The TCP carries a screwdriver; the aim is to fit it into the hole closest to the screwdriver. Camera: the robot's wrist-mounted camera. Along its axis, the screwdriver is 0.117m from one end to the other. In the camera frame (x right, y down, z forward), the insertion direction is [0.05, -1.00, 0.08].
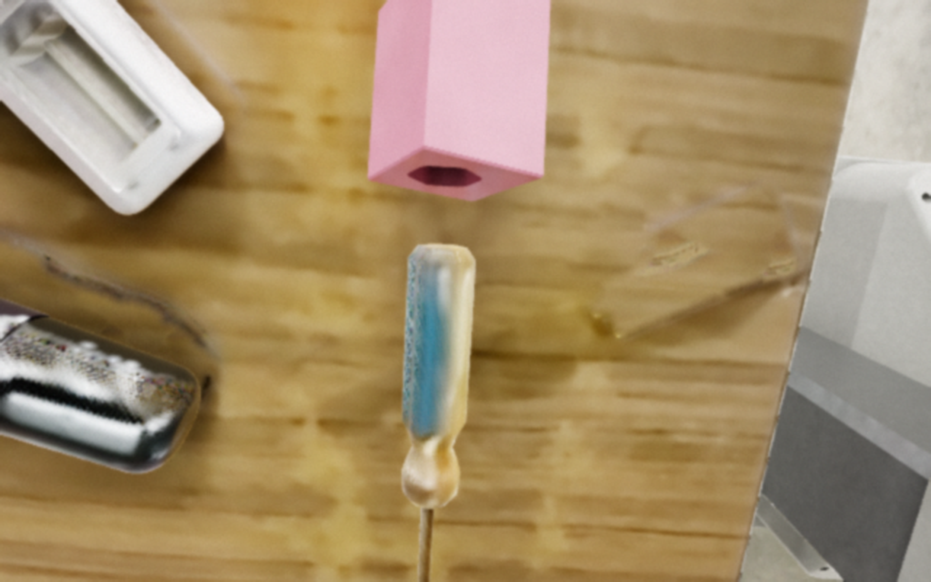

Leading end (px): (442, 244)
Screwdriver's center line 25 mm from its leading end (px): (436, 362)
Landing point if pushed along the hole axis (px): (446, 171)
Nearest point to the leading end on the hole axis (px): (440, 247)
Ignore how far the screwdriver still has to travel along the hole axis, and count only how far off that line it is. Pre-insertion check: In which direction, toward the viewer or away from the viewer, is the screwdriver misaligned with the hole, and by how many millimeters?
Toward the viewer, 4.1 mm
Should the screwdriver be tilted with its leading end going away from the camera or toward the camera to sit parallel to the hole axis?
Away
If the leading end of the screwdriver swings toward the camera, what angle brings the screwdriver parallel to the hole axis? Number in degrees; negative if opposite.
-15
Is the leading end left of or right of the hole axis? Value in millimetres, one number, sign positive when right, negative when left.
+0.3
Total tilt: 15°
